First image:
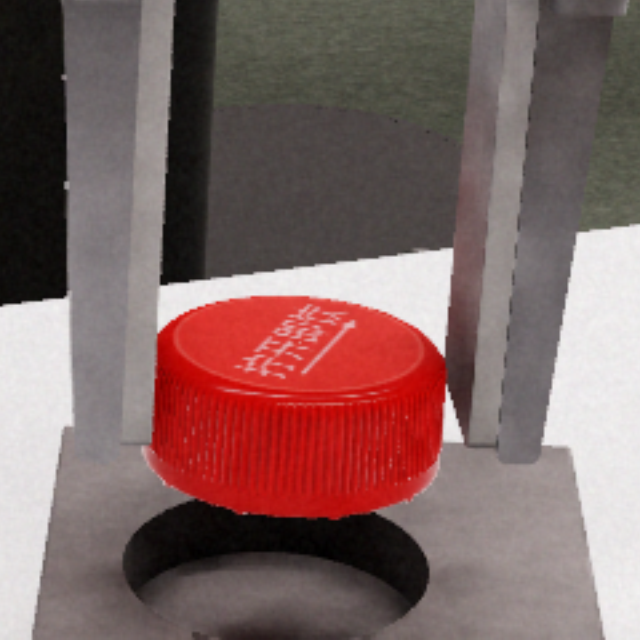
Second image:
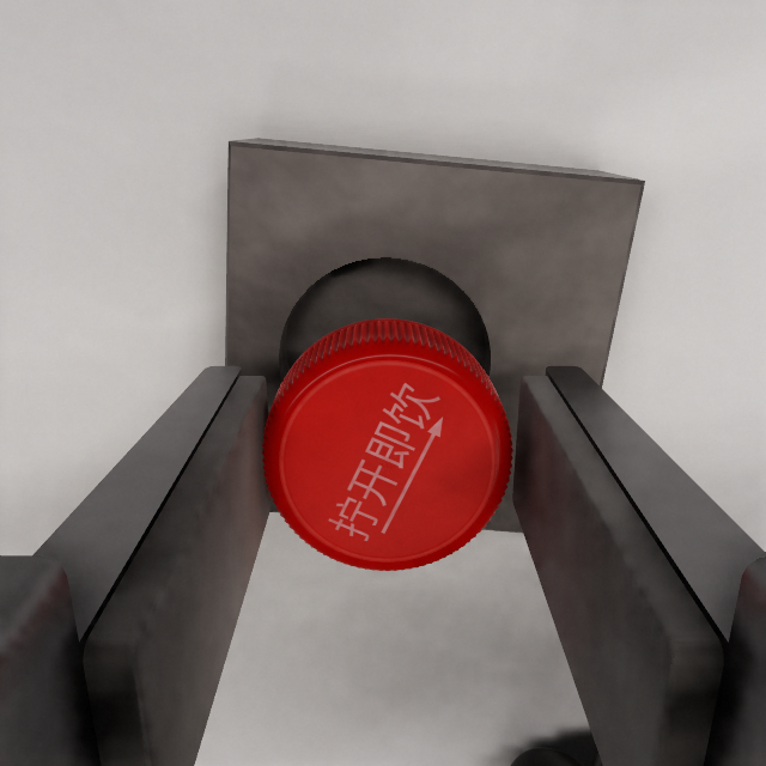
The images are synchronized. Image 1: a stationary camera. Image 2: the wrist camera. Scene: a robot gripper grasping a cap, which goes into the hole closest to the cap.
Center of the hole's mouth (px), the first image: (276,564)
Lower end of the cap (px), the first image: (291,458)
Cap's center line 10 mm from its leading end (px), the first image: (297,365)
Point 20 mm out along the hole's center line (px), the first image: (287,391)
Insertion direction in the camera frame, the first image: [-0.08, 0.93, 0.36]
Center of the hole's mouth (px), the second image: (384,363)
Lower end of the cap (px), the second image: (386,428)
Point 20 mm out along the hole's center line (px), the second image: (383,415)
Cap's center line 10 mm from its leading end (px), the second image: (387,457)
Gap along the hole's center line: 14.6 mm
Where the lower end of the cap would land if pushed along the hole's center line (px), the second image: (386,389)
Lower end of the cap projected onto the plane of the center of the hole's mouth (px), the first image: (283,585)
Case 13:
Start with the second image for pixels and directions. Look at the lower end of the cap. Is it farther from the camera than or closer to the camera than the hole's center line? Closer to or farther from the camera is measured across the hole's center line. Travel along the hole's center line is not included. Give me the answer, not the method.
Farther
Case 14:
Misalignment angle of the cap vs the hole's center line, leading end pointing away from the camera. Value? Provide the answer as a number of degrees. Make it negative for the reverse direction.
4
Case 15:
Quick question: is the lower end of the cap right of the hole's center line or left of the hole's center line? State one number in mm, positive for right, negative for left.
0.4
